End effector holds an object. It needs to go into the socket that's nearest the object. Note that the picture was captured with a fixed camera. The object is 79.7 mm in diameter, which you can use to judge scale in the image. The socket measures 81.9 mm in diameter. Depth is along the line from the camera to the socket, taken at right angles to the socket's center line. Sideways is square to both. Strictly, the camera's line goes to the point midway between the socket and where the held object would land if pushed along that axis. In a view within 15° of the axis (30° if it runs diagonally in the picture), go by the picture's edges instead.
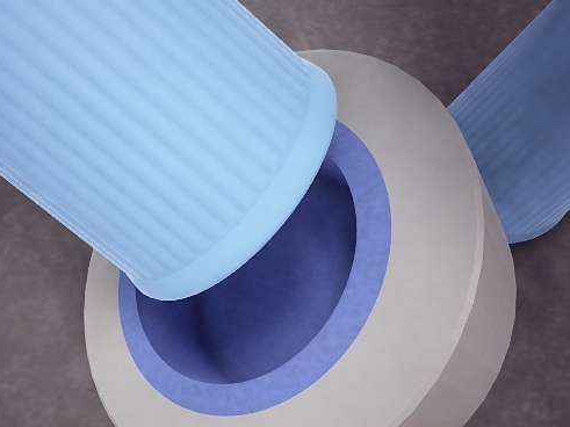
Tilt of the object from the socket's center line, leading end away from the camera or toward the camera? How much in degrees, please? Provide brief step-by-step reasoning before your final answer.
If it were straight, the object would be seen about 46° from end-on
It's seen about 64° from end-on
Its back end leans 64 - 46 = 18° away from the camera, so its leading end points toward the camera
=> toward, 18 degrees

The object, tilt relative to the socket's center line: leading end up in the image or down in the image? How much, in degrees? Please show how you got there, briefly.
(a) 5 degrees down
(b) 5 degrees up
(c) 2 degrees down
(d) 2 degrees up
Leading end at (220, 181)
50 mm back along its center line: (77, 60)
If it were straight, that would be at (86, 83)
The difference has a component of 19.6 px up in the image
At about 4.48 px/mm, that's 19.6 / 4.48 = 4.4 mm
Its back end leans asin(4.4 / 50) = 5° that way, so its leading end points down in the image
=> a
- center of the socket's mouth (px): (228, 251)
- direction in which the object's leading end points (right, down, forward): [0.71, 0.48, 0.51]
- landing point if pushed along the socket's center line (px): (247, 200)
